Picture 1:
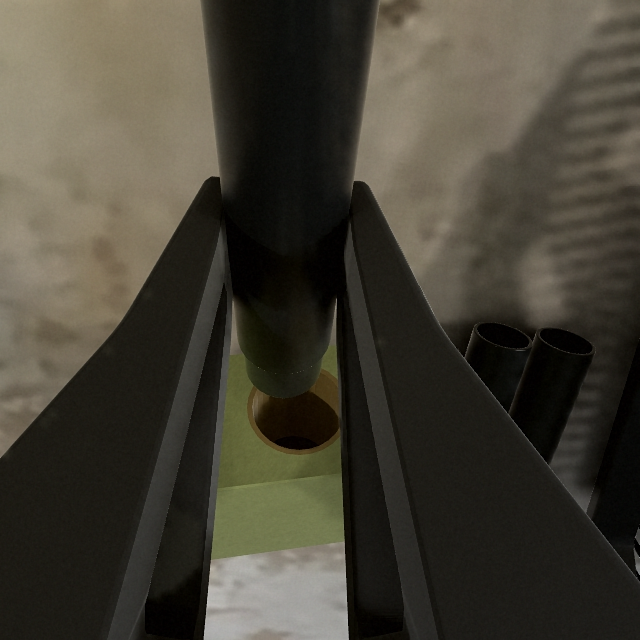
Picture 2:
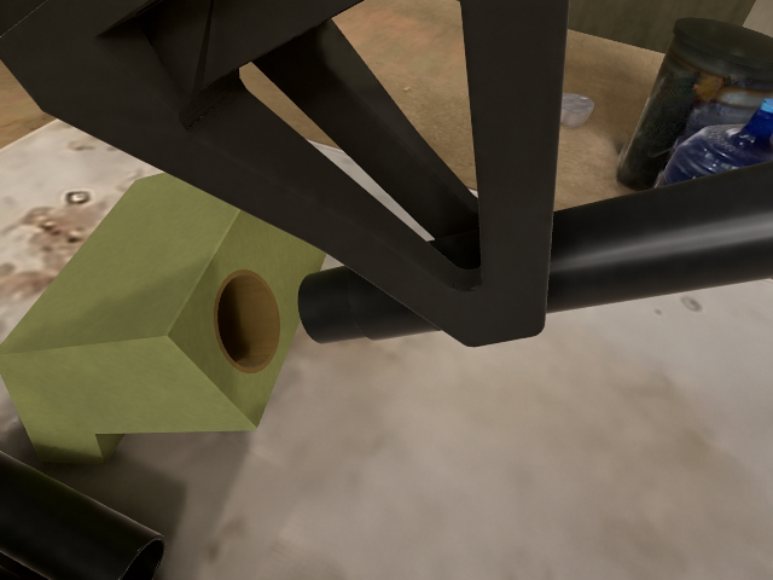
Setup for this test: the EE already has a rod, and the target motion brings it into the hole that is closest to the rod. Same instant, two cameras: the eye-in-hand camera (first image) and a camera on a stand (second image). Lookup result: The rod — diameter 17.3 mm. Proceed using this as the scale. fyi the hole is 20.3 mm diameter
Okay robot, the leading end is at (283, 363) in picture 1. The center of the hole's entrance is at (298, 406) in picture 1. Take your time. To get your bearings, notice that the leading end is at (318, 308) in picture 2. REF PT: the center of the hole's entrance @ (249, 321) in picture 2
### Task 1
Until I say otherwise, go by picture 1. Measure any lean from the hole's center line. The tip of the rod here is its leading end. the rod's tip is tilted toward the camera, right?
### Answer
no

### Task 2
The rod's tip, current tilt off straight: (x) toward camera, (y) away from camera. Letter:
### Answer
y

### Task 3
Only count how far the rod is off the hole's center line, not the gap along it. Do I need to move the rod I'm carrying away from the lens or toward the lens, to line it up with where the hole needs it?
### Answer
I need to move it toward the lens.

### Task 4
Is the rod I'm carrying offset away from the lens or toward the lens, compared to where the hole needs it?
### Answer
It's offset away from the lens.

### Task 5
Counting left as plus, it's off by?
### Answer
3.7 mm
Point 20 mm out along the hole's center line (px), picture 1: (302, 358)
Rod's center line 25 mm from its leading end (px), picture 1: (284, 295)
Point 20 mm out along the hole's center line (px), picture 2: (328, 311)
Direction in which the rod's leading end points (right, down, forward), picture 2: [-0.88, 0.18, 0.44]
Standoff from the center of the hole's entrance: 15.4 mm
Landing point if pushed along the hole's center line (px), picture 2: (259, 315)
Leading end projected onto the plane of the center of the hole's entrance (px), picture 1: (282, 400)
